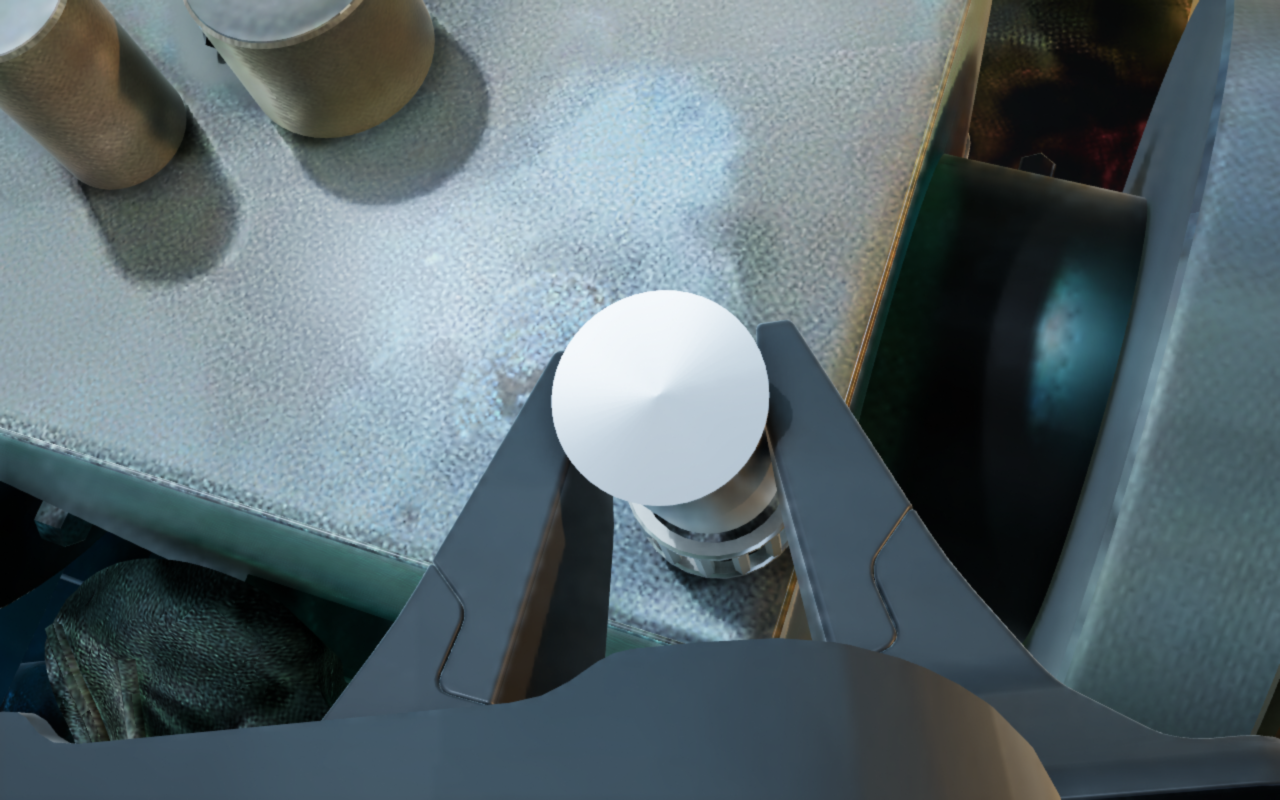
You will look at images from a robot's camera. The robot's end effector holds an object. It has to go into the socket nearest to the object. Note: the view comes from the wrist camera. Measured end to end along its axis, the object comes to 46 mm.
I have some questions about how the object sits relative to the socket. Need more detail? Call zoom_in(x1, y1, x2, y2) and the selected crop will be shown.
zoom_in(480, 220, 890, 630)
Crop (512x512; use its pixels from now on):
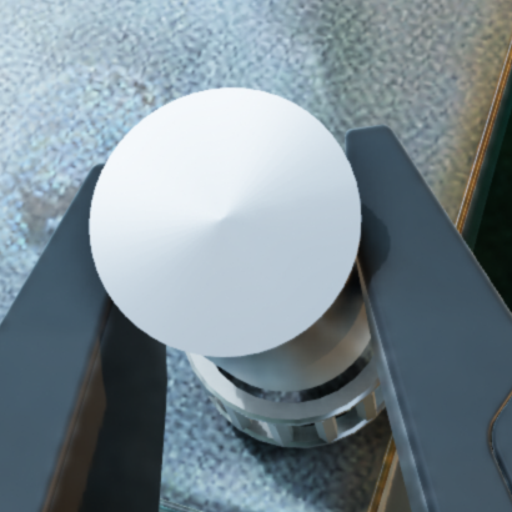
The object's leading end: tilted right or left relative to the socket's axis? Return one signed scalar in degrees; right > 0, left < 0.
4
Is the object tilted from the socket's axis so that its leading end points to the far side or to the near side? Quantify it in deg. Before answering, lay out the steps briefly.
Leading end at [286, 297]
30 mm back along its center line: [249, 251]
If it were straight, that would be at [256, 199]
The difference has a component of 46.5 px to the near side
At about 10.64 px/mm, that's 46.5 / 10.64 = 4.4 mm
Its top leans asin(4.4 / 30) = 8° that way, so its leading end points to the far side
=> 8 degrees to the far side
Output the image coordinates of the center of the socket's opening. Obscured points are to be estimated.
[291, 311]
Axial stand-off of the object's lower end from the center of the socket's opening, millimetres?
6.0 mm
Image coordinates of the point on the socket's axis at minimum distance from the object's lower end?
[286, 295]
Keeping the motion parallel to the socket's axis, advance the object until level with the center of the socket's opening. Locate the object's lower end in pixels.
[291, 313]
